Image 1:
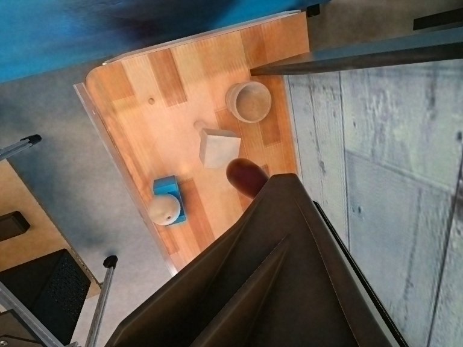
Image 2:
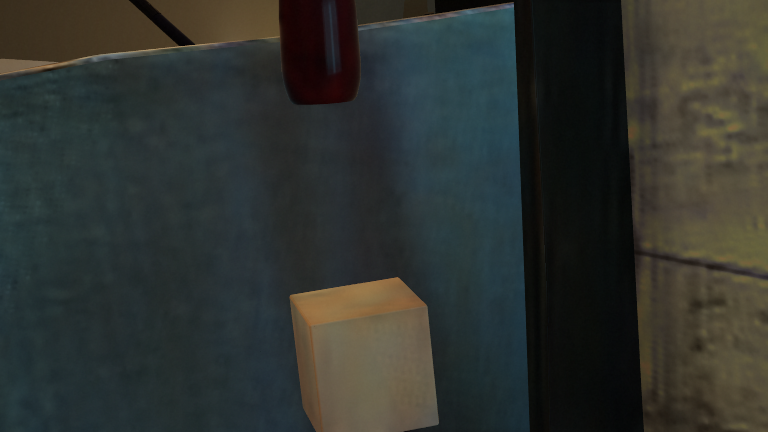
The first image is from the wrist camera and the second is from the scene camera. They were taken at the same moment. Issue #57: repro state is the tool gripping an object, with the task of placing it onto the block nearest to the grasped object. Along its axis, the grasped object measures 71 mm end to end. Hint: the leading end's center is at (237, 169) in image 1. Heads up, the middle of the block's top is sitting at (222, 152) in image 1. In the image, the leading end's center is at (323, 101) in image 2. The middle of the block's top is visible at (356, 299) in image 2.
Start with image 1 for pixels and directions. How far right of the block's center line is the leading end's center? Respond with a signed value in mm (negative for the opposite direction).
-1.6
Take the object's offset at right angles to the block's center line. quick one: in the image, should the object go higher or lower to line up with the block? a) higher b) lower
b
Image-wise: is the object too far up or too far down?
Too far up
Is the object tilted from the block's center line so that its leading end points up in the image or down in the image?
Down
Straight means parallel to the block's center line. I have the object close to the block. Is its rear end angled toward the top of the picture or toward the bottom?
Top
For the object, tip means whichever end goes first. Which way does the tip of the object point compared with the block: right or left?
Left
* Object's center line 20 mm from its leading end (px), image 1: (249, 179)
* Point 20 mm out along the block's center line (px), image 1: (228, 160)
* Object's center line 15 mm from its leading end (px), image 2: (319, 37)
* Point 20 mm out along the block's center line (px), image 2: (347, 219)
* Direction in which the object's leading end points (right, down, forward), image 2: [0.06, 0.99, 0.16]
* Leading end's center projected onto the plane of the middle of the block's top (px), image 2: (345, 297)
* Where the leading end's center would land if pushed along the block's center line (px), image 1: (220, 149)
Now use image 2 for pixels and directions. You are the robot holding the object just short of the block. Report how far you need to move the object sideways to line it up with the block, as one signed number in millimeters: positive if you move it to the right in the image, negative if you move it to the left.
+2.6 mm
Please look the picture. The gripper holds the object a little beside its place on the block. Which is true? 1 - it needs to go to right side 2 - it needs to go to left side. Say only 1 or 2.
1
